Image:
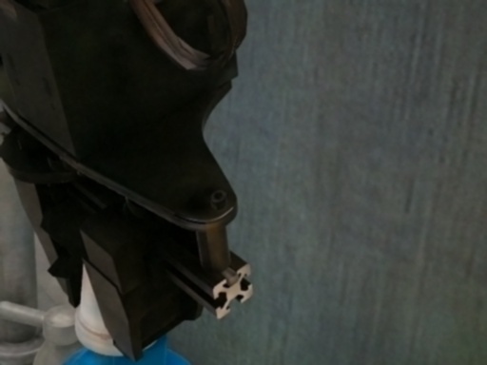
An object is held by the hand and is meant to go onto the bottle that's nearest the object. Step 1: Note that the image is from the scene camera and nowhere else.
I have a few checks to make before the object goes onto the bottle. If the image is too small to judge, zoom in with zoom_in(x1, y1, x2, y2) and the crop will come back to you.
zoom_in(50, 215, 200, 365)
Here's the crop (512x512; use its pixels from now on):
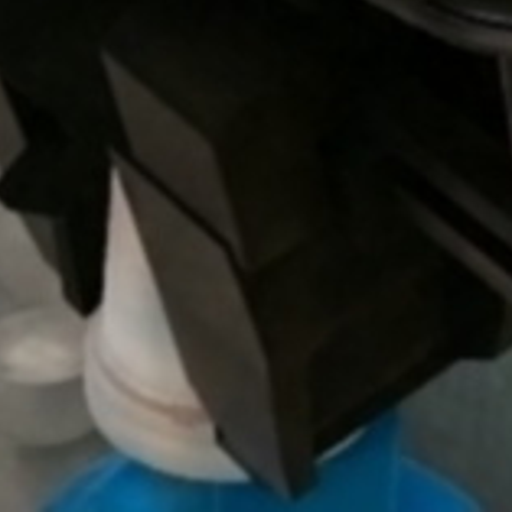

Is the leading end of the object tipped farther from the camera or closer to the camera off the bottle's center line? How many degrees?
3.5° farther

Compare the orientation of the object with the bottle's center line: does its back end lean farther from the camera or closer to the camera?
closer

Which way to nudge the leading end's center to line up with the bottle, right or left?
right

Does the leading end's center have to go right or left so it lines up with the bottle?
right

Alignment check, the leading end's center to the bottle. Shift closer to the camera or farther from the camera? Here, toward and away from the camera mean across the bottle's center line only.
closer
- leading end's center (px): (237, 383)
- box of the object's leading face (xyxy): [86, 291, 386, 485]
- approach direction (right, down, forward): [-0.09, 0.90, 0.43]
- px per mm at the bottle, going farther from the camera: 7.3
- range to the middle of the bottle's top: 22.2 cm
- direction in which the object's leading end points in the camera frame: [-0.07, 0.87, 0.49]
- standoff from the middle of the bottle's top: 1.7 mm
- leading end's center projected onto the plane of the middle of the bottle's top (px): (237, 400)
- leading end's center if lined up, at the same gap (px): (308, 390)
